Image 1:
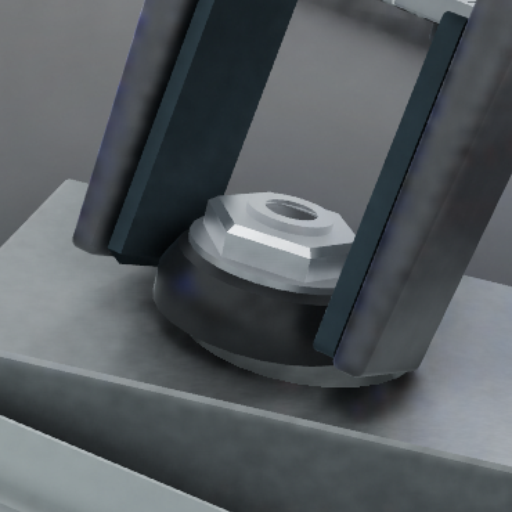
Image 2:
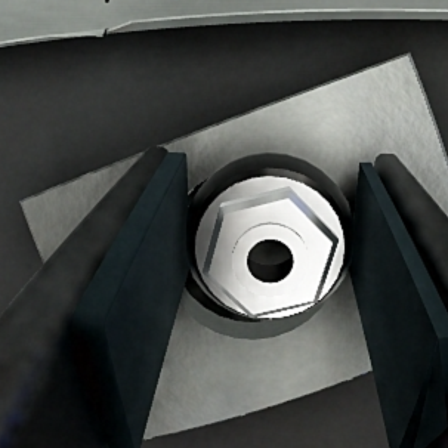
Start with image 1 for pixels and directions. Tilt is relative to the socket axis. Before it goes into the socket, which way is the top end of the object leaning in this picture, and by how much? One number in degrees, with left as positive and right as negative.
-2°

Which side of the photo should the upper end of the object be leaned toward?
The left.

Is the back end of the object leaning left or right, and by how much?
Right, 2°

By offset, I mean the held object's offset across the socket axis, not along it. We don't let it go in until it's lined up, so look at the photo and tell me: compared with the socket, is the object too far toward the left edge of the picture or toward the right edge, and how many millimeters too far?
Toward the left edge, 4.9 mm

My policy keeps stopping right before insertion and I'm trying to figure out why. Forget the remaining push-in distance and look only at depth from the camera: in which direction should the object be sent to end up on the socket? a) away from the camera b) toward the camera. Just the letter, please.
a

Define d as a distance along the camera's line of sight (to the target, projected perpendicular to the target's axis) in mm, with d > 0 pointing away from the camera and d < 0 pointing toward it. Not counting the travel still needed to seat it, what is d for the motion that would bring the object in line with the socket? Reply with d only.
2.9

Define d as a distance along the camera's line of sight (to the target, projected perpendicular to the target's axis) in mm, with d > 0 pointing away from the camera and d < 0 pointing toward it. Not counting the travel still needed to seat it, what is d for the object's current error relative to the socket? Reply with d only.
-2.9

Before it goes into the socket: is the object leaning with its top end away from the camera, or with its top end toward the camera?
away
